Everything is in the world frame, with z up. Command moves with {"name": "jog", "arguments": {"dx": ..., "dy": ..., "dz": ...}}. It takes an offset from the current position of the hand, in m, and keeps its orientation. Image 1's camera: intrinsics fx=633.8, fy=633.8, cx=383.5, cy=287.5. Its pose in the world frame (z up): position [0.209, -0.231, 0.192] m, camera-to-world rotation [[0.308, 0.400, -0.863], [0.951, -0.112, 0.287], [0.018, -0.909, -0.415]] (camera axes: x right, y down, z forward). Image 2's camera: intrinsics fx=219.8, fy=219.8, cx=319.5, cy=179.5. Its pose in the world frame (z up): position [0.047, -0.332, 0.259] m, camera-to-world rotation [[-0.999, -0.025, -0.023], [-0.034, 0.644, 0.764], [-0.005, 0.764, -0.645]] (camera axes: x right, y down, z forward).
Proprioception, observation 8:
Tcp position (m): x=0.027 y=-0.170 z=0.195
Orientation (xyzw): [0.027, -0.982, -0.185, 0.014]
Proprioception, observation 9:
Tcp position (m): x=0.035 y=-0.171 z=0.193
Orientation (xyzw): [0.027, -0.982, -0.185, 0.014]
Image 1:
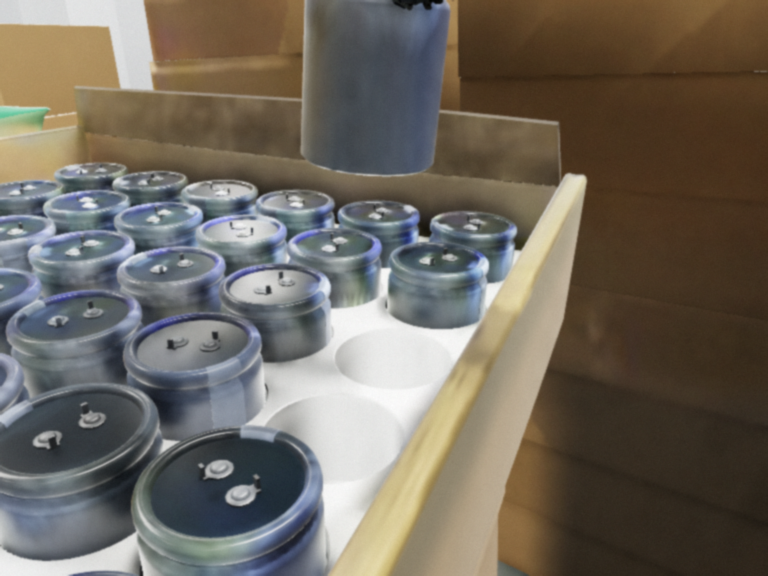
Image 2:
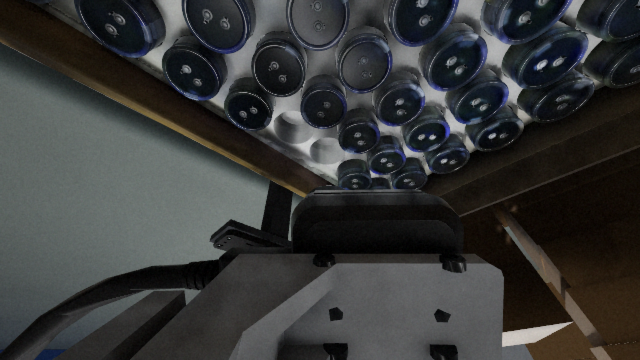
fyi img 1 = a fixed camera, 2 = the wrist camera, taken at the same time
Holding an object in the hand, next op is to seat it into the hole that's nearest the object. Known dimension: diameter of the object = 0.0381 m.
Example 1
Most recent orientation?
[0.027, -0.982, -0.185, 0.014]
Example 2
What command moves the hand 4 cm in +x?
{"name": "jog", "arguments": {"dx": 0.040, "dy": 0.000, "dz": 0.000}}
